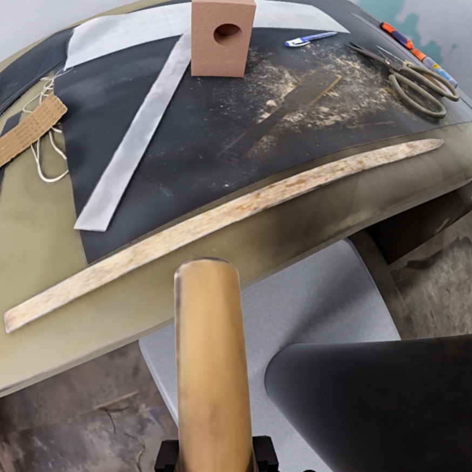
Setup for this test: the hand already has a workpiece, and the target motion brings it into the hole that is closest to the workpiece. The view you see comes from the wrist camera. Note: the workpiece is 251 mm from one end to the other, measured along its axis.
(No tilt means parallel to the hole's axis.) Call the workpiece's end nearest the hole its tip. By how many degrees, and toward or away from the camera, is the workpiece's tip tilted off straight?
11.1 degrees, away from the camera.
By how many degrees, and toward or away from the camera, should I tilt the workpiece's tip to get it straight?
11.1 degrees, toward the camera.
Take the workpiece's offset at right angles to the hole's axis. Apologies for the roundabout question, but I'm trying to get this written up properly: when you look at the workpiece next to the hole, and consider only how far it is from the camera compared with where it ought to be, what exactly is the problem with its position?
It's too close to the camera
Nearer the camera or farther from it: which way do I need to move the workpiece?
Farther from it.
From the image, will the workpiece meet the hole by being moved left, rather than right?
No
